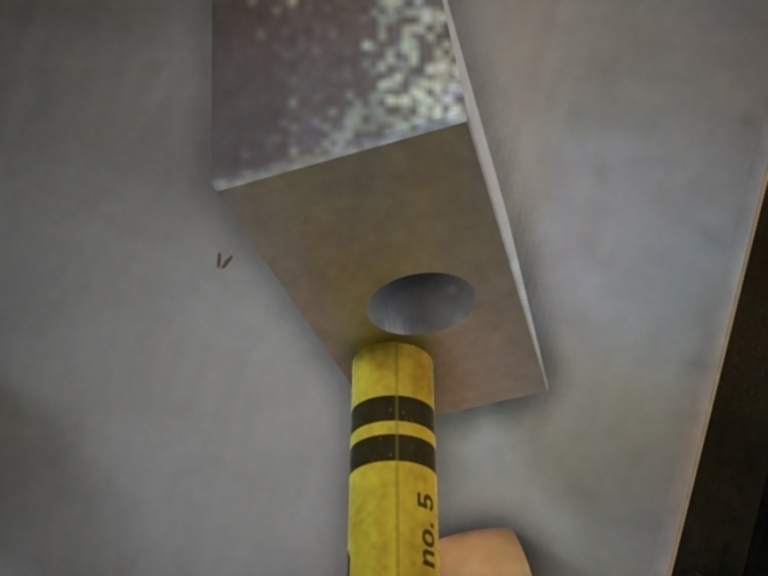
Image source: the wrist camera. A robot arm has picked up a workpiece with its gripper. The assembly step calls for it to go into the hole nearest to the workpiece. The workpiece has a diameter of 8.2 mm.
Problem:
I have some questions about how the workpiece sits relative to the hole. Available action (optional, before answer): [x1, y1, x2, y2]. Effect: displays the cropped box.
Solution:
[240, 176, 640, 576]
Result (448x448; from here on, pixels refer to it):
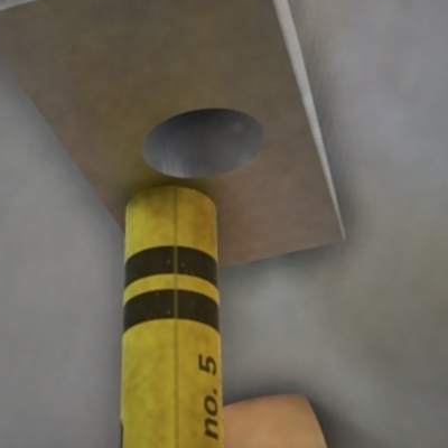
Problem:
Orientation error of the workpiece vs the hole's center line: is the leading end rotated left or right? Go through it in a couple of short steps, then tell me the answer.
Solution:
Leading end at (170, 207)
10 mm back along its center line: (171, 308)
If it were straight, that would be at (183, 308)
The difference has a component of 12.6 px left
At about 11.68 px/mm, that's 12.6 / 11.68 = 1.1 mm
Its back end leans asin(1.1 / 10) = 6° that way, so its leading end points right
Final answer: Right
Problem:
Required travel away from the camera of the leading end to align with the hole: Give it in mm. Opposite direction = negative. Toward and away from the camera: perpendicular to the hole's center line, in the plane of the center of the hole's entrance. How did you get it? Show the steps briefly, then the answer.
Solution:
Leading end at (170, 207), hole at (203, 144)
Gap along the axis ≈ 0.5 mm
Pushed straight in, it lands at (170, 202)
Its miss has a component of 52.4 px farther from the camera
Scale that way ≈ 5.95 px/mm
Offset = 52.4 / 5.95 = 8.8 mm
Final answer: -8.8
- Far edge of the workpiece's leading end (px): (174, 229)
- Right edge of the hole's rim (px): (265, 136)
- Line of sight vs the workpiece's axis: 60 degrees
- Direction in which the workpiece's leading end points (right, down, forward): [0.00, -0.82, 0.57]
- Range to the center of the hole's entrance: 8.5 cm
